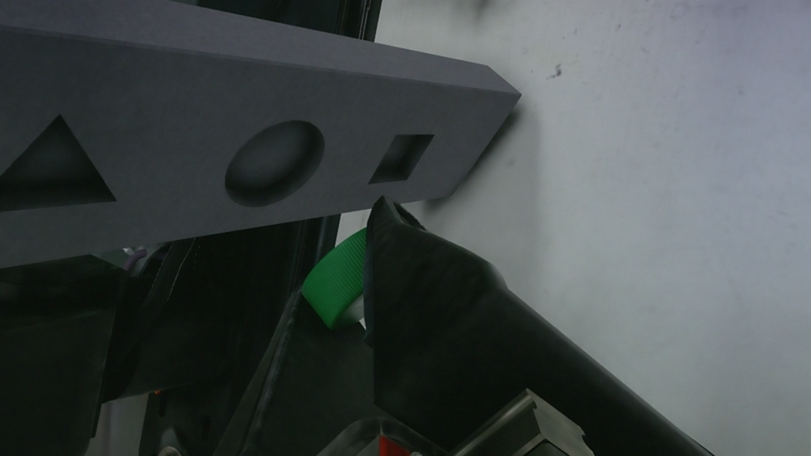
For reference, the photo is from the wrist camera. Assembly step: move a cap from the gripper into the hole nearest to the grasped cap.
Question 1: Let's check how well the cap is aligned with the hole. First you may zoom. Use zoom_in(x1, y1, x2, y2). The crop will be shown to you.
zoom_in(190, 60, 480, 350)
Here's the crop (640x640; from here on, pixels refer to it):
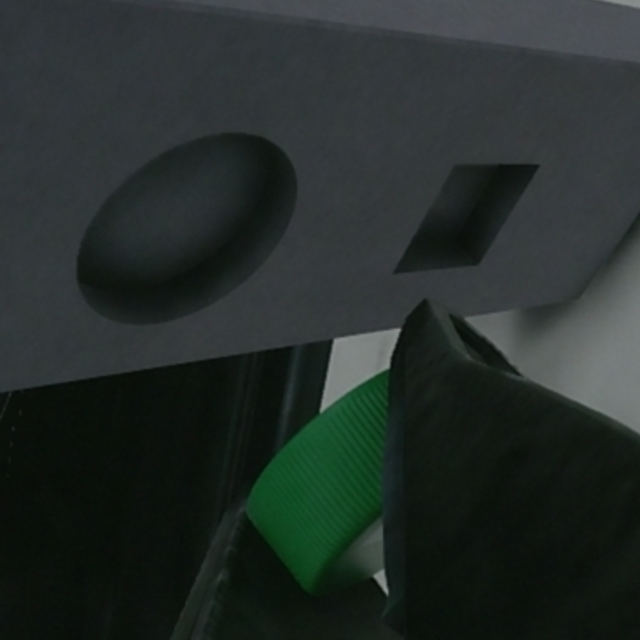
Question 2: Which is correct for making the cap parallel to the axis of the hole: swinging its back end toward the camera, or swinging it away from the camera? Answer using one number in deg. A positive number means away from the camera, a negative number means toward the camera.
-7
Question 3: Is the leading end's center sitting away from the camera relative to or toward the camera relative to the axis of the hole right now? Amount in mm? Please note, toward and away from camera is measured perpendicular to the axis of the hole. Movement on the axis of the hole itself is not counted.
4.5 mm toward
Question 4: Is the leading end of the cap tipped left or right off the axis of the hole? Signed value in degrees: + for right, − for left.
0
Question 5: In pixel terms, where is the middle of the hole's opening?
(193, 234)
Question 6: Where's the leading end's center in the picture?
(350, 439)
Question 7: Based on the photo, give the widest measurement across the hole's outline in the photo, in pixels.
248
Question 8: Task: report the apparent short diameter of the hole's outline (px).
154
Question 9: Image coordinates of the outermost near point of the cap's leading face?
(324, 408)
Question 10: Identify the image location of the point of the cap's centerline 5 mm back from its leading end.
(375, 471)
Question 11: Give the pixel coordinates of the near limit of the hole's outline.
(140, 167)
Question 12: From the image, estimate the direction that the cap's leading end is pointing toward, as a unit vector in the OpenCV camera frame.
[-0.63, -0.73, 0.27]
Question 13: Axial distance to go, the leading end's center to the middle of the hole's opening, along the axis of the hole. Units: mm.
41.2 mm
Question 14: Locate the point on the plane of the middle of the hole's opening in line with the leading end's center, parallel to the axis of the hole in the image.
(175, 221)
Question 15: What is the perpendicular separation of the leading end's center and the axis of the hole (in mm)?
4.6
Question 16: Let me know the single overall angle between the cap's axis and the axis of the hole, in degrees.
7
